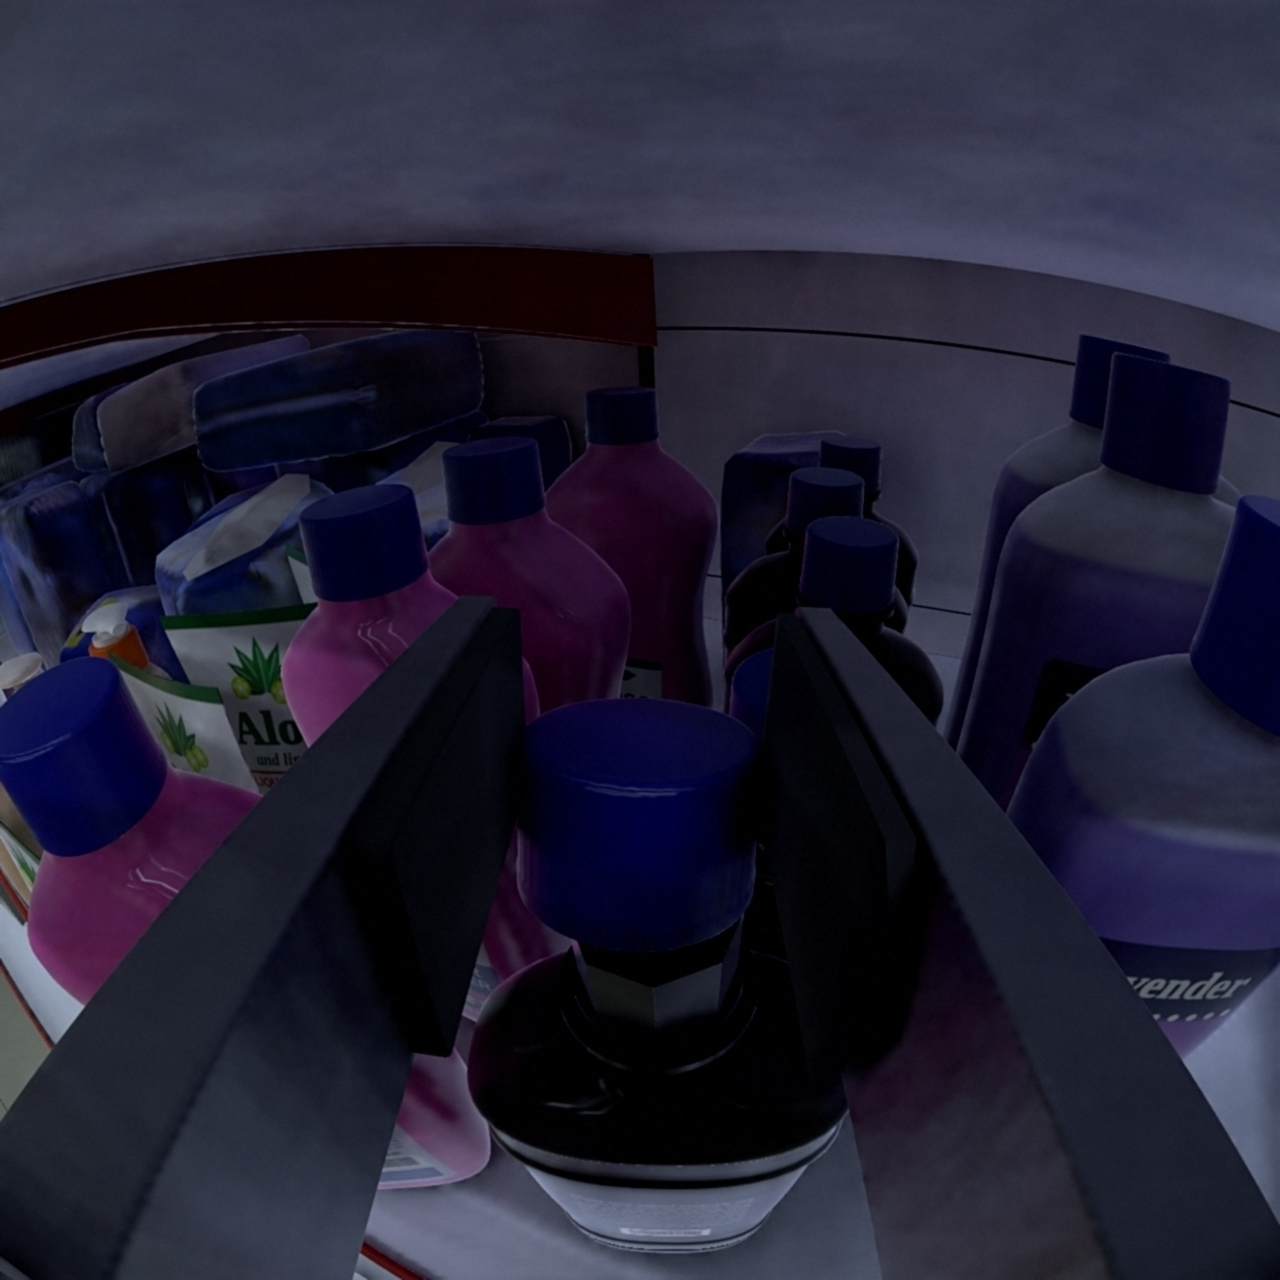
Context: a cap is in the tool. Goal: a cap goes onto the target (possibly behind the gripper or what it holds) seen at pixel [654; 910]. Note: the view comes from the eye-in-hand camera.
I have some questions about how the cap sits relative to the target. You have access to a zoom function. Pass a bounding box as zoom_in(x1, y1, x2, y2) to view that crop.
zoom_in(380, 610, 840, 1070)
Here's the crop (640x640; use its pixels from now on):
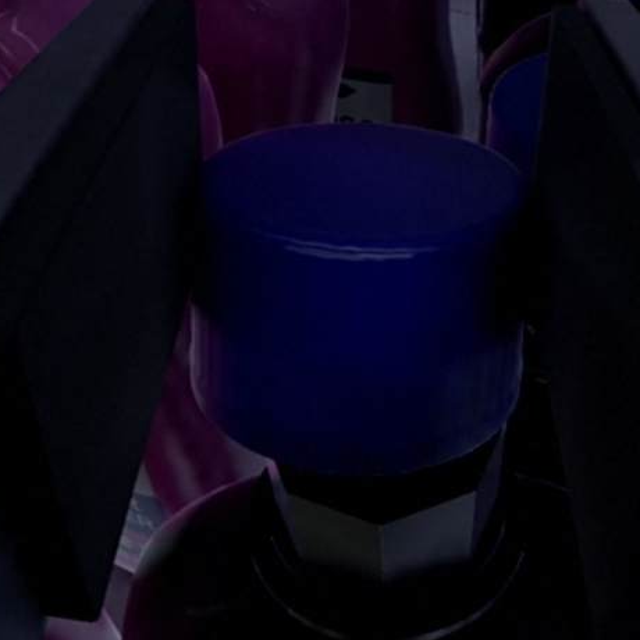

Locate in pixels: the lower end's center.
(355, 372)

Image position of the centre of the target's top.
(382, 418)

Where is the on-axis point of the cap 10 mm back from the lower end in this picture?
(359, 273)

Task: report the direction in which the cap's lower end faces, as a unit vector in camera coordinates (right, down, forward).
[-0.03, 0.97, 0.23]

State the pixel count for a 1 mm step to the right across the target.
10.8

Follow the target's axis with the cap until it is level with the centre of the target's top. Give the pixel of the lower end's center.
(359, 422)

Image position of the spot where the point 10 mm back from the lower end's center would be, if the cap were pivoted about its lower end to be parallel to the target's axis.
(349, 293)

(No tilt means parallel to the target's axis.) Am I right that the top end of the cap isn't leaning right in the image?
No

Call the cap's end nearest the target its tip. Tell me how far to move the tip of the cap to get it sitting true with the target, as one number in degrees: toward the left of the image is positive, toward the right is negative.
-5°

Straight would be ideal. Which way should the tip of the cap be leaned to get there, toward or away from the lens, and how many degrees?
Away from the lens, 16°

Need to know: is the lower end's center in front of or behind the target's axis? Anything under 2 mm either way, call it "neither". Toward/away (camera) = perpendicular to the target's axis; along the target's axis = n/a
neither
